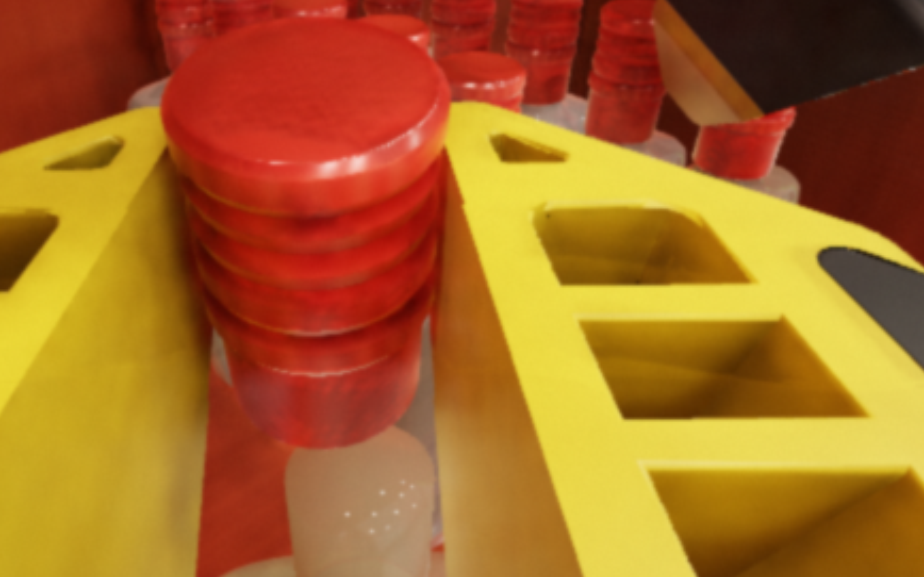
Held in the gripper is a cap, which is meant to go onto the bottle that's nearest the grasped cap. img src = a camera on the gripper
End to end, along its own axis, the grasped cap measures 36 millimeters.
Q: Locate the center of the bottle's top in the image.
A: (359, 474)
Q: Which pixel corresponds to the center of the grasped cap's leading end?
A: (326, 372)
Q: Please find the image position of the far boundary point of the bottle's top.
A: (356, 419)
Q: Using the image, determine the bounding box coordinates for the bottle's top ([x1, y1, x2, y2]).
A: [284, 419, 434, 538]
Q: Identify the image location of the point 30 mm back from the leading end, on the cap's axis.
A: (310, 151)
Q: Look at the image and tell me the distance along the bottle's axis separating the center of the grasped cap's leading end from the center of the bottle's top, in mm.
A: 15 mm
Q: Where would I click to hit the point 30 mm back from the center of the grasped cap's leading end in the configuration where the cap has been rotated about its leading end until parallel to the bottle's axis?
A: (311, 120)
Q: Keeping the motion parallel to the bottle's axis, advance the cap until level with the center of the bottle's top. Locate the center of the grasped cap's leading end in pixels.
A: (331, 460)
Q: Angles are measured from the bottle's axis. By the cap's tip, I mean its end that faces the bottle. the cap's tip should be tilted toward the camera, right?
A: yes
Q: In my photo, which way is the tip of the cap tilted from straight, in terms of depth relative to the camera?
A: Away from the camera
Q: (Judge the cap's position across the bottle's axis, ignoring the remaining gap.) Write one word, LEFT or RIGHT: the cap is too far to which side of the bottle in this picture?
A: LEFT
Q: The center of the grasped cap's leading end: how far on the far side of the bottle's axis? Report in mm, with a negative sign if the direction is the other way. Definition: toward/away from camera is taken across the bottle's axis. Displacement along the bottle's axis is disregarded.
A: +2
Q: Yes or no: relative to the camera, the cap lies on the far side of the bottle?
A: Yes
